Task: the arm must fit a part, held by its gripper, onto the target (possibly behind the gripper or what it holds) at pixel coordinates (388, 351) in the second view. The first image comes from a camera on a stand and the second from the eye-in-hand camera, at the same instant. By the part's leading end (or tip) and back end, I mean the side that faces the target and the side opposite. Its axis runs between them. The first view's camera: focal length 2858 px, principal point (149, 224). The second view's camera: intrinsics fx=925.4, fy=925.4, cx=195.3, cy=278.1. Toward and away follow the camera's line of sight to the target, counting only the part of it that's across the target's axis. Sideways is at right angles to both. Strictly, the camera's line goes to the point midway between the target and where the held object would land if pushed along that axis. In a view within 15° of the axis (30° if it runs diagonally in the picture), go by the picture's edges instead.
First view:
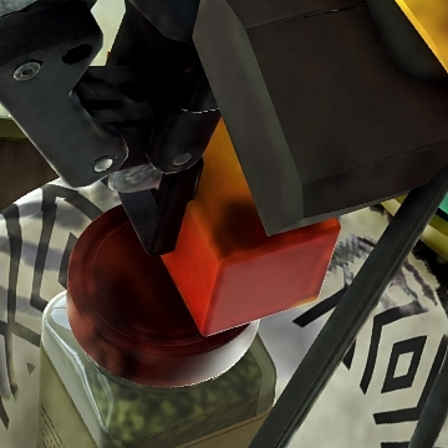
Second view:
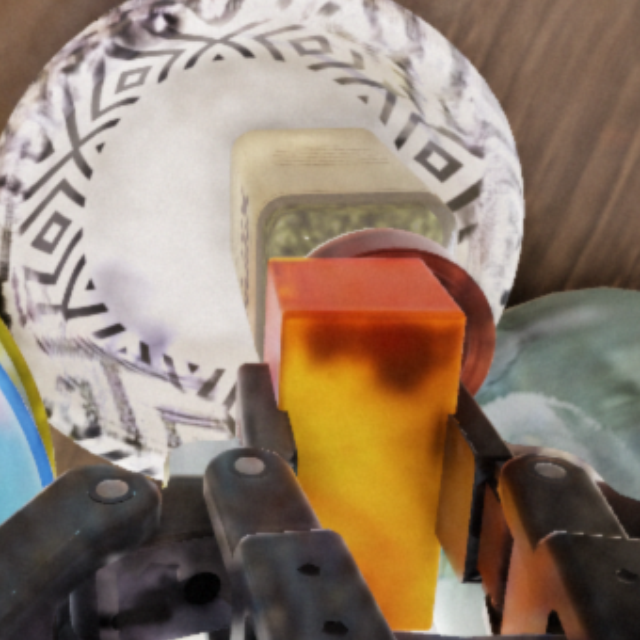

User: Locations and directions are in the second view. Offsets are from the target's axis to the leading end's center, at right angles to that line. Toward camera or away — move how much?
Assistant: 0.9 mm toward the camera.
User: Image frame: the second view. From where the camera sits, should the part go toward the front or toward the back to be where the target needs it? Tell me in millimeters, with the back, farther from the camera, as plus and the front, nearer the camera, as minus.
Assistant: -0.9 mm
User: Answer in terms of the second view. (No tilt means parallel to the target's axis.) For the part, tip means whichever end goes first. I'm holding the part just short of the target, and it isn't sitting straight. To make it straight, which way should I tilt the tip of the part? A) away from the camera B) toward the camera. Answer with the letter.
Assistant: B
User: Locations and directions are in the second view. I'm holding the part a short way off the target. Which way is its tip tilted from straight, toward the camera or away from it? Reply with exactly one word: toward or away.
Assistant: away
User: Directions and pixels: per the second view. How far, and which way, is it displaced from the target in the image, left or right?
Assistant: 13.4 mm left
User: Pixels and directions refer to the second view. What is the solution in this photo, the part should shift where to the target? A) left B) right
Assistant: B
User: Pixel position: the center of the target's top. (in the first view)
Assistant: (166, 274)
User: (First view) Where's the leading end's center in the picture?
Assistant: (204, 213)
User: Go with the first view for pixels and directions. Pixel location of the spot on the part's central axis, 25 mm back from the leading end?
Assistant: (220, 148)
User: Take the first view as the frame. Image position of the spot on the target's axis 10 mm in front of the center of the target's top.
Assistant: (169, 248)
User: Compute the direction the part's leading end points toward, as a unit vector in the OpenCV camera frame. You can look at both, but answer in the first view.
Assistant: [-0.12, 0.56, 0.82]
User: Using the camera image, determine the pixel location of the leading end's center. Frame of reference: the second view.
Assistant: (335, 403)
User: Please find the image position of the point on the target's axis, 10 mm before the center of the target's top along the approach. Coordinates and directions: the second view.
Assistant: (400, 375)
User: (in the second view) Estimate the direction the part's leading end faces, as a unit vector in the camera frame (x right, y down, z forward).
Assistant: [-0.01, -0.32, 0.95]
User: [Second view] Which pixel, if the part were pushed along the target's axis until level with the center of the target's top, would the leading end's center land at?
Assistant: (327, 382)
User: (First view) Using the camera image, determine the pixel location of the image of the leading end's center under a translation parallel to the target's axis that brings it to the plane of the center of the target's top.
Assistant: (201, 234)
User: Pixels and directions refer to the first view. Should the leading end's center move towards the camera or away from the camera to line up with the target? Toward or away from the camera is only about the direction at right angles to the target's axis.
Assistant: towards
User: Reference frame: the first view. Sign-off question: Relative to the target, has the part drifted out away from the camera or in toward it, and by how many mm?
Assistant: Out away from the camera, 11.8 mm
